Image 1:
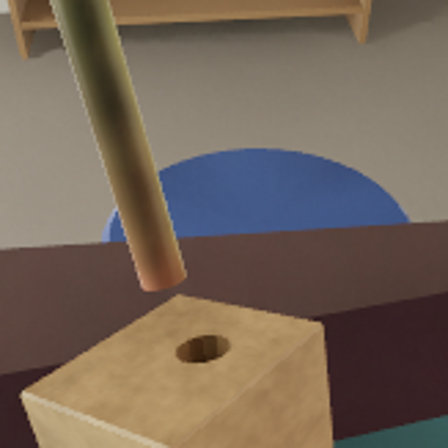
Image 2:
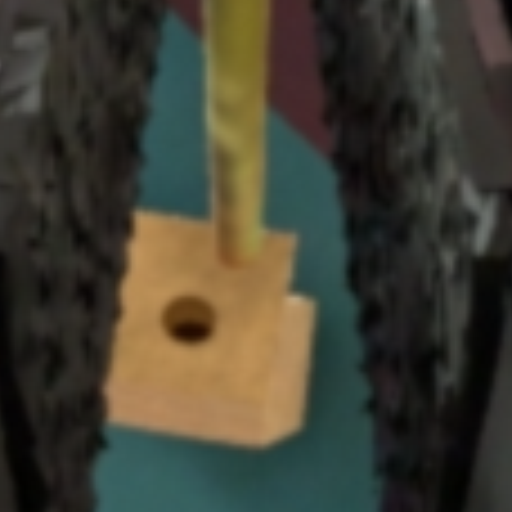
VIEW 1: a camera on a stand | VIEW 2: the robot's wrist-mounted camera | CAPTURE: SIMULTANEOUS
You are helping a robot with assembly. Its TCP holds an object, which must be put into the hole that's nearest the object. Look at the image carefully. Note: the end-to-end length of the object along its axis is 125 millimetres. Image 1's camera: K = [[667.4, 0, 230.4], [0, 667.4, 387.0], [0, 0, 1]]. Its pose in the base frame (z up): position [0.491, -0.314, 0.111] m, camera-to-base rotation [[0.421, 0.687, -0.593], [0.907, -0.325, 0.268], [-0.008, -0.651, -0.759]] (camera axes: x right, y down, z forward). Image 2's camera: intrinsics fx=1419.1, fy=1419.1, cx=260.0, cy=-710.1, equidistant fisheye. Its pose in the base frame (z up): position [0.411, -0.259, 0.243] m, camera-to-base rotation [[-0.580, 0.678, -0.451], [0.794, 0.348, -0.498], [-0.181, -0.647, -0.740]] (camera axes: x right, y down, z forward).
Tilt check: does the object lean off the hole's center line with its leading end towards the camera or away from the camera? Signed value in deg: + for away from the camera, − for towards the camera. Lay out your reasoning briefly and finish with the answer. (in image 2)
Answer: Leading end at x=237, y=249
50 mm back along its center line: x=238, y=60
If it were straight, that would be at x=240, y=99
The difference has a component of 39.6 px away from the camera
At about 8.79 px/mm, that's 39.6 / 8.79 = 4.5 mm
Its tail end leans asin(4.5 / 50) = 5° that way, so its leading end points towards the camera
Final answer: -5
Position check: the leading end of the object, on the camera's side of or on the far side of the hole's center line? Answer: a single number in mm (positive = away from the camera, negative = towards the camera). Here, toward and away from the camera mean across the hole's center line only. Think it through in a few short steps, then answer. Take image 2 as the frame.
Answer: Image 2: leading end at x=237, y=249, hole at x=189, y=319
Image 1: leading end at x=164, y=281, hole at x=203, y=348
Let g be the gap along the axis, d the offset away from image 2's camera, and s the offset to the right in image 2
s ≈ 6.3 mm
In image 2 it looks 9.0 mm out along the axis: 0.26 g + 0.96 d - 0.06 s = 9.0
In image 1 it looks 9.6 mm out along the axis: 0.88 g + 0.26 d + 0.39 s = 9.6
Solving: g = 5.7 mm, d = 8.2 mm
Final answer: 8.2
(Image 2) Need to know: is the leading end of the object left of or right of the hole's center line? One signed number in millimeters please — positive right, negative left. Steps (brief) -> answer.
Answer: Leading end at x=237, y=249, hole at x=189, y=319
Gap along the axis ≈ 5.7 mm
Pushed straight in, it lands at x=237, y=261
Its miss has a component of 49.6 px right
Scale that way ≈ 7.85 px/mm
Offset = 49.6 / 7.85 = 6.3 mm
Final answer: 6.3
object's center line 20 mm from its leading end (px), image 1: x=117, y=122
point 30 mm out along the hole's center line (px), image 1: x=152, y=86
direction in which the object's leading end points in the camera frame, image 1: [0.23, 0.85, 0.48]
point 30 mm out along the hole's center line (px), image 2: x=183, y=253
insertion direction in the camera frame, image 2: [-0.02, 0.83, 0.55]
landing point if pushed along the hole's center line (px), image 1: x=172, y=320
